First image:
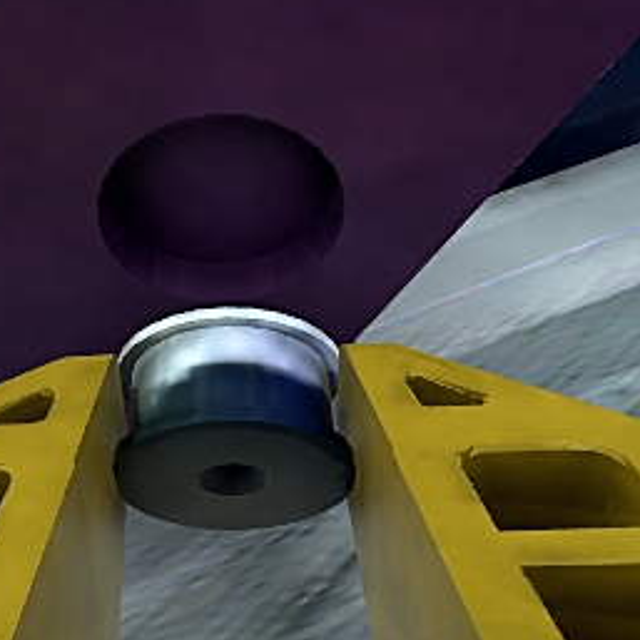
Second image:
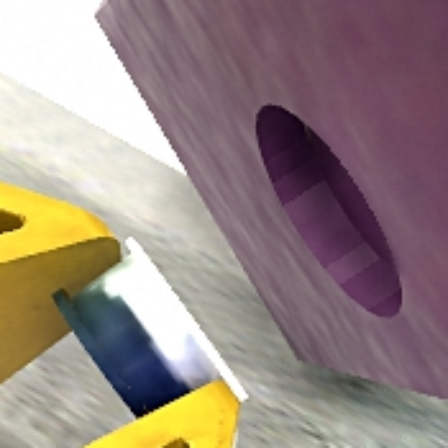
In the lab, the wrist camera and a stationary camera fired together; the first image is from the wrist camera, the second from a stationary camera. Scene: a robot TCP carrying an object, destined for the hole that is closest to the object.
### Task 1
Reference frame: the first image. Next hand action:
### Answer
Tilt the object's back end 9° to the near side, pivoting on its leading end. Move the object 3.5 mm to the near side. Then guide it straight in.
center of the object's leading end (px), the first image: (229, 371)
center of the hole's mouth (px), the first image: (220, 214)
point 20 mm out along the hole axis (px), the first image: (227, 355)
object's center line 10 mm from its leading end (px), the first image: (232, 471)
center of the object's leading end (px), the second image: (190, 317)
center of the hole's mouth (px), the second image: (326, 214)
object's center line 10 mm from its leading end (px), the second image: (117, 370)
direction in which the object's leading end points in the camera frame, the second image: [0.80, -0.59, 0.08]
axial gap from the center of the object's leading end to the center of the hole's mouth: 19.0 mm
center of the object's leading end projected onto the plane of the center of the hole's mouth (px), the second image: (326, 229)
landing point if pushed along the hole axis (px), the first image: (222, 237)

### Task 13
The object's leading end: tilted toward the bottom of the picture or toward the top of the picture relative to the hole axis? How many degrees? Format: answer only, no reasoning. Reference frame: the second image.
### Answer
up, 3°

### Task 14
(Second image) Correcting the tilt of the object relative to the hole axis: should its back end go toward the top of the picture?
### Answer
yes

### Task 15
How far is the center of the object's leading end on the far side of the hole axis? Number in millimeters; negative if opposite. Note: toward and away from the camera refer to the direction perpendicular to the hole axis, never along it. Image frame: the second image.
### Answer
3.2
